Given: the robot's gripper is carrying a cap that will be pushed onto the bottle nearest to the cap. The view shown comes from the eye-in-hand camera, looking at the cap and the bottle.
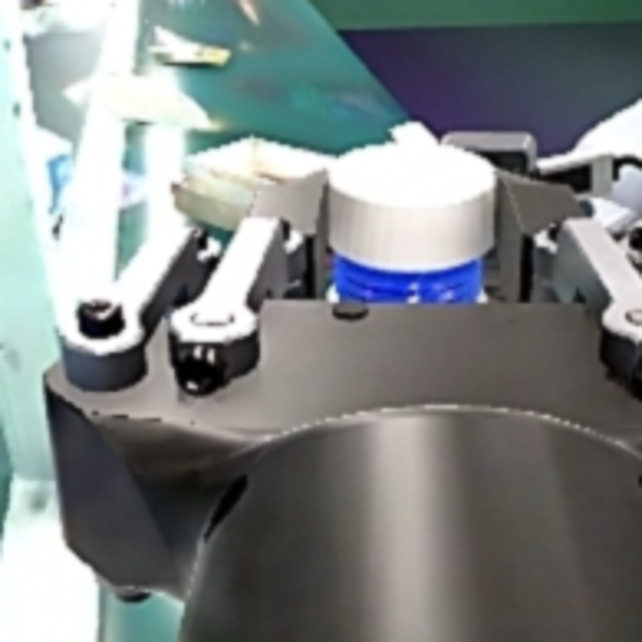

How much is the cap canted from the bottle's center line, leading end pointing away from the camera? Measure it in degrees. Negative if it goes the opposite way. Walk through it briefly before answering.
Leading end at (410, 235)
10 mm back along its center line: (411, 192)
If it were straight, that would be at (411, 191)
The difference has a component of 0.5 px toward the camera
At about 1.57 px/mm, that's 0.5 / 1.57 = 0.3 mm
Its top leans asin(0.3 / 10) = 2° that way, so its leading end points away from the camera
Answer: +2
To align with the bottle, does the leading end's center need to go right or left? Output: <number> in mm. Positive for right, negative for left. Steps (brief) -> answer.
Leading end at (410, 235), bottle at (408, 245)
Gap along the axis ≈ 1.6 mm
Pushed straight on, it lands at (410, 242)
Its miss has a component of 1.6 px right
Scale that way ≈ 4.64 px/mm
Offset = 1.6 / 4.64 = 0.3 mm
Answer: -0.3
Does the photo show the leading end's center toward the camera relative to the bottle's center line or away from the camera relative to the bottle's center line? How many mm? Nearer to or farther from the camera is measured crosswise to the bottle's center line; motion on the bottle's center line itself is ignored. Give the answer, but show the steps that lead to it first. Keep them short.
Leading end at (410, 235), bottle at (408, 245)
Gap along the axis ≈ 1.6 mm
Pushed straight on, it lands at (410, 242)
Its miss has a component of 2.9 px away from the camera
Scale that way ≈ 1.76 px/mm
Offset = 2.9 / 1.76 = 1.6 mm
Answer: away, 1.6 mm
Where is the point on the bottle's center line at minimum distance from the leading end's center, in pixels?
(408, 238)
